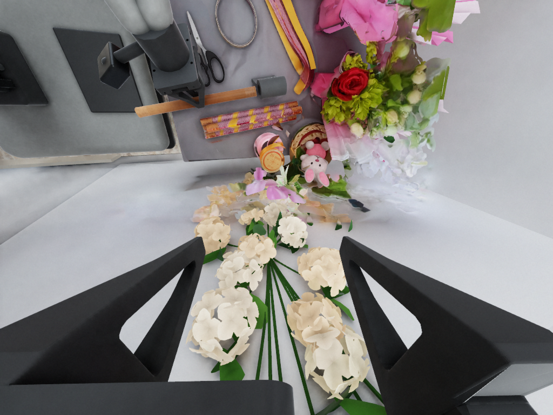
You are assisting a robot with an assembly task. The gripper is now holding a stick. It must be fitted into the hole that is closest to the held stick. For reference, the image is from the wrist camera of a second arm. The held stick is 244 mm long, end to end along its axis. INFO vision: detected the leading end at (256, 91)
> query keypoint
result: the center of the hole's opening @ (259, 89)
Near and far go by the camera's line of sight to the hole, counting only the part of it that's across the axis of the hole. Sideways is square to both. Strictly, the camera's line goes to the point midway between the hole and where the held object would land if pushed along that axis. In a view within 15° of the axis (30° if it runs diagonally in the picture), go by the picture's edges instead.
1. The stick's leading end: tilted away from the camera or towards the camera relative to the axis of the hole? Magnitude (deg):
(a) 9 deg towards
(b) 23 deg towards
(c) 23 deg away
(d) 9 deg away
a
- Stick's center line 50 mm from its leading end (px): (232, 95)
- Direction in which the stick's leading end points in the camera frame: [0.98, -0.22, 0.05]
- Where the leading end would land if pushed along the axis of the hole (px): (260, 90)
